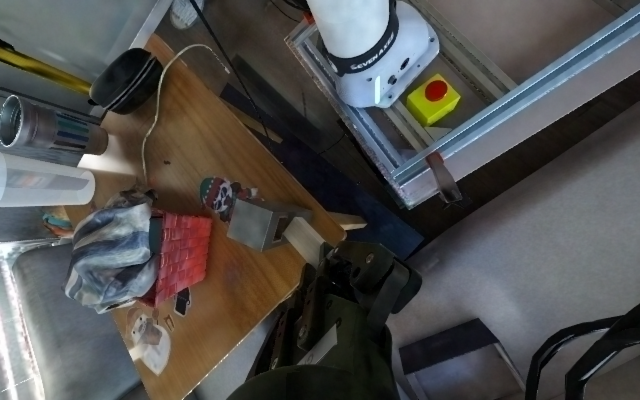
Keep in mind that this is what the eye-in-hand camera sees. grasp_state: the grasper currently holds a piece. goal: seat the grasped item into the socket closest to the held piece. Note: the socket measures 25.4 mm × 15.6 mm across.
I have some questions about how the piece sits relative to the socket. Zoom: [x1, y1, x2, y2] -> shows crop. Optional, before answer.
[240, 190, 340, 290]
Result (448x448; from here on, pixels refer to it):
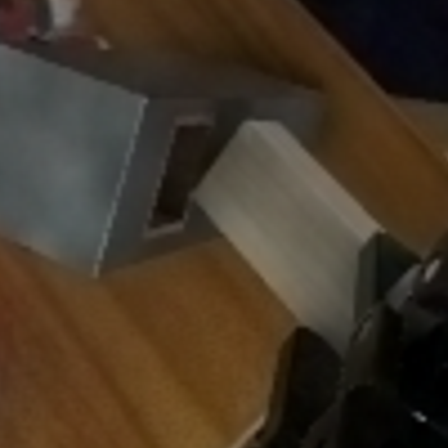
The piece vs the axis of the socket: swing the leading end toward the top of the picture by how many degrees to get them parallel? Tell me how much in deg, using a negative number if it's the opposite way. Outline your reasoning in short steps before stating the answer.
Leading end at (234, 157)
30 mm back along its center line: (312, 241)
If it were straight, that would be at (341, 198)
The difference has a component of 50.9 px toward the bottom of the picture
At about 4.3 px/mm, that's 50.9 / 4.3 = 11.8 mm
Its tail end leans asin(11.8 / 30) = 23° that way, so its leading end points toward the top of the picture
=> -23
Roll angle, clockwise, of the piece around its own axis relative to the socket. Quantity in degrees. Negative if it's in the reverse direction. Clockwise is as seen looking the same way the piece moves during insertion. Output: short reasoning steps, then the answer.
Across its leading end, its midline runs from (207, 194) to (262, 119)
Matched to the socket, that would run from (207, 194) to (262, 119)
So it's rolled about 0°
=> 0
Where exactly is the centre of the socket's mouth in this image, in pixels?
(179, 175)
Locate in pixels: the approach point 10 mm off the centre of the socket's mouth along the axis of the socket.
(215, 189)
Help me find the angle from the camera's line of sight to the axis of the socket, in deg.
63
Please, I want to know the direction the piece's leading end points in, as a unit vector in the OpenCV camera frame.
[-0.67, -0.60, 0.43]
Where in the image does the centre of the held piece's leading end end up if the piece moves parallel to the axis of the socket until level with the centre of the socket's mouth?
(213, 149)
